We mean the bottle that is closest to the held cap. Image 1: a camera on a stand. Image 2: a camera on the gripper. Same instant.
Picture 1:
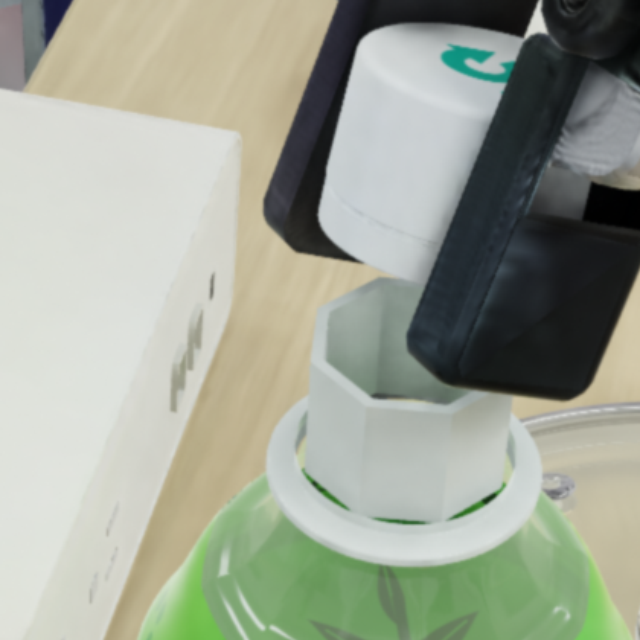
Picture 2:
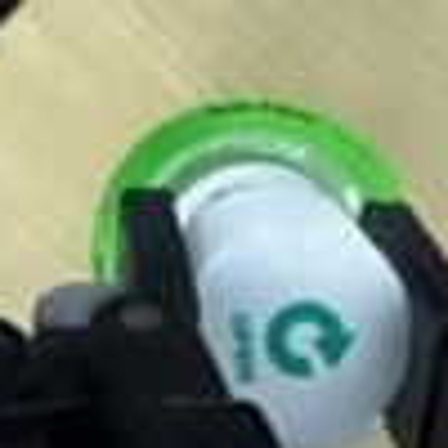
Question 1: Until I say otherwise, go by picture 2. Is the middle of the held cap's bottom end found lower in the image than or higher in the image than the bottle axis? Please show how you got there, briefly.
Leading end at [265, 288], bottle at [260, 261]
Gap along the axis ≈ 12.9 mm
Pushed straight on, it lands at [262, 286]
Its miss has a component of 24.2 px down in the image
Scale that way ≈ 6.67 px/mm
Offset = 24.2 / 6.67 = 3.6 mm
Answer: lower
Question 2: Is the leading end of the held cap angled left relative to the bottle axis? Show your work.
Leading end at [265, 288]
20 mm back along its center line: [295, 338]
If it were straight, that would be at [270, 293]
The difference has a component of 23.4 px right
At about 8.31 px/mm, that's 23.4 / 8.31 = 2.8 mm
Its back end leans asin(2.8 / 20) = 8° that way, so its leading end points left
Answer: yes
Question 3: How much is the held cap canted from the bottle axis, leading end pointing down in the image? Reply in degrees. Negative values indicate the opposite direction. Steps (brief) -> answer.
Leading end at [265, 288]
20 mm back along its center line: [295, 338]
If it were straight, that would be at [270, 293]
The difference has a component of 45.3 px down in the image
At about 8.23 px/mm, that's 45.3 / 8.23 = 5.5 mm
Its back end leans asin(5.5 / 20) = 16° that way, so its leading end points up in the image
Answer: -16
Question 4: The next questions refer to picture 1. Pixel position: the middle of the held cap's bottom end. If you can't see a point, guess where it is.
[449, 242]
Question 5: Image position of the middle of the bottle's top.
[415, 342]
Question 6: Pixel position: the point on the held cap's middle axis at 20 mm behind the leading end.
[489, 73]
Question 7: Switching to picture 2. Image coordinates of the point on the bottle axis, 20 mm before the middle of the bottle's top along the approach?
[265, 262]
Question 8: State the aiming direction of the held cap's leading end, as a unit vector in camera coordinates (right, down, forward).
[0.03, -0.15, 0.99]
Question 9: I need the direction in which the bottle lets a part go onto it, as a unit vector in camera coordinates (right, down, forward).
[0.18, 0.12, 0.98]
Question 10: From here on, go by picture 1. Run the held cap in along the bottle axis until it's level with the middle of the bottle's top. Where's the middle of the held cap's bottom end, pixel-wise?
[440, 331]
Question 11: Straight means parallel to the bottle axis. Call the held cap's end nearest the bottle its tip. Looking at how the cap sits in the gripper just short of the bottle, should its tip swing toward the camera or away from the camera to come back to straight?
Its tip should swing 16° away from the camera.
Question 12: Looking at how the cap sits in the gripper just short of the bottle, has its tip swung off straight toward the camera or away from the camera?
Its tip has swung 16° toward the camera.
